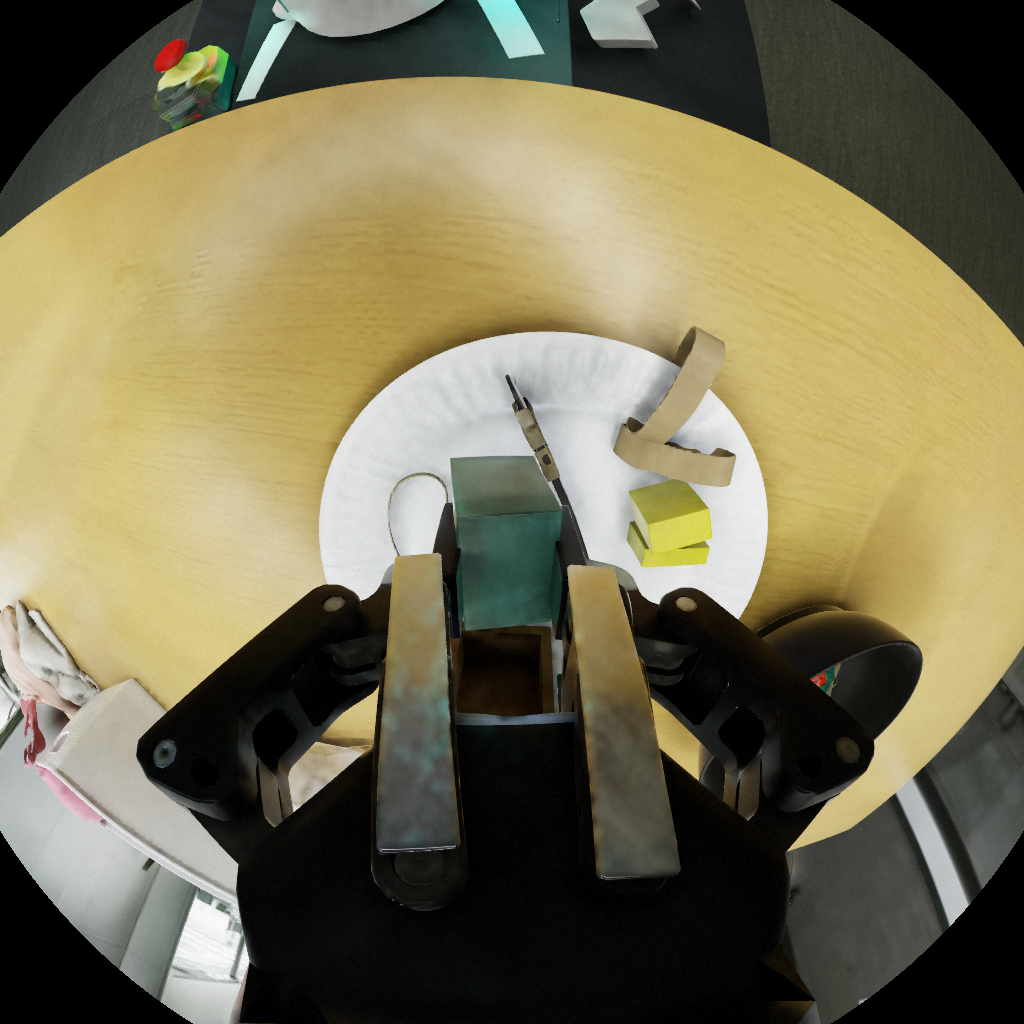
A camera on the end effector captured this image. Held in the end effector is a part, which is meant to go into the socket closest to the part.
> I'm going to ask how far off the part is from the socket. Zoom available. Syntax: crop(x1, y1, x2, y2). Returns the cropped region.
crop(340, 500, 700, 860)
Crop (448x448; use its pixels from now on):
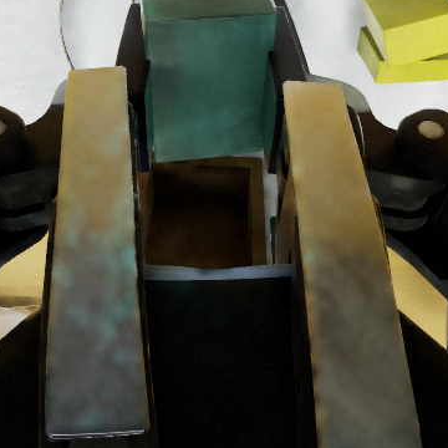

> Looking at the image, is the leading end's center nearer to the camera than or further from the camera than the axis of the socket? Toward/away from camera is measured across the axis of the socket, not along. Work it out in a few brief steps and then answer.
Leading end at [198, 111], socket at [196, 215]
Gap along the axis ≈ 16.5 mm
Pushed straight in, it lands at [198, 157]
Its miss has a component of 57.8 px further from the camera
Scale that way ≈ 2.57 px/mm
Offset = 57.8 / 2.57 = 22.5 mm
Answer: further

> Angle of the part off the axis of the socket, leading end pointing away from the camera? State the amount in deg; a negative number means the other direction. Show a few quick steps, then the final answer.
Leading end at [198, 111]
30 mm back along its center line: [199, 14]
If it were straight, that would be at [199, 11]
The difference has a component of 3.2 px nearer to the camera
At about 1.84 px/mm, that's 3.2 / 1.84 = 1.7 mm
Its back end leans asin(1.7 / 30) = 3° that way, so its leading end points further from the camera
Answer: +3

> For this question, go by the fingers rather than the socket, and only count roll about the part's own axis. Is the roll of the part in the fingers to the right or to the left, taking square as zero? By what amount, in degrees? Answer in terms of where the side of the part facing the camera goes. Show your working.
Across its leading end, its midline runs from [148, 115] to [248, 107]
Square in the fingers, that would run from [148, 111] to [249, 111]
So it's rolled about 8° to the right
Answer: 8° right

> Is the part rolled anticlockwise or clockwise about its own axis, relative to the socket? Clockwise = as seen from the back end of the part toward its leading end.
anticlockwise

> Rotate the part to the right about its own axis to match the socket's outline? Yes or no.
no

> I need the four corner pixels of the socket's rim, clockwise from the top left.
[151, 162], [250, 166], [252, 277], [129, 270]

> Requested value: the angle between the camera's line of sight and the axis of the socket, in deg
42

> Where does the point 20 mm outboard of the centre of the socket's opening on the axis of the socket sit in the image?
[195, 157]

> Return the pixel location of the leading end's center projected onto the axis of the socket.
[195, 168]

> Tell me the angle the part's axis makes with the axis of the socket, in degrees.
3
